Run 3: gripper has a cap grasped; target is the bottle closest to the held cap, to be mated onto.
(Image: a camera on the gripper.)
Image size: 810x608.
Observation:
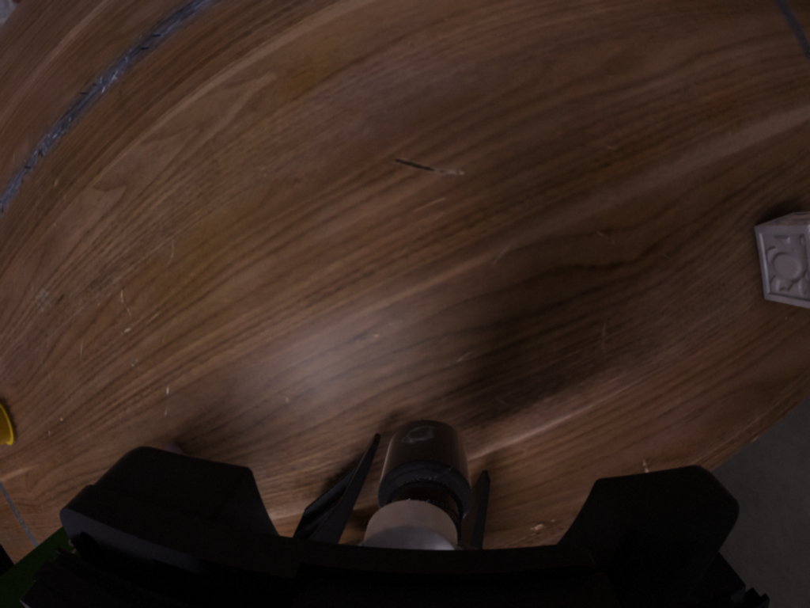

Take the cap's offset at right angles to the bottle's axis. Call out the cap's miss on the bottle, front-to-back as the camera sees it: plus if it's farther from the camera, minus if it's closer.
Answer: -4 mm

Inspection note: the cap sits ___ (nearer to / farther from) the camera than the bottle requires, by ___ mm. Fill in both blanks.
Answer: Nearer to, 4 mm

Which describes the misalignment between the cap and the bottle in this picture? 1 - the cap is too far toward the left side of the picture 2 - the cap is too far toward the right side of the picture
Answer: 1

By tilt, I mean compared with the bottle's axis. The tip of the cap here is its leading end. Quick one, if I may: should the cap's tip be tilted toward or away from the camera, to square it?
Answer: Toward

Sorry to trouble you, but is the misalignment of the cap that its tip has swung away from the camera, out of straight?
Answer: Yes

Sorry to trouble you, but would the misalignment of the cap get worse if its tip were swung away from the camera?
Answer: Yes
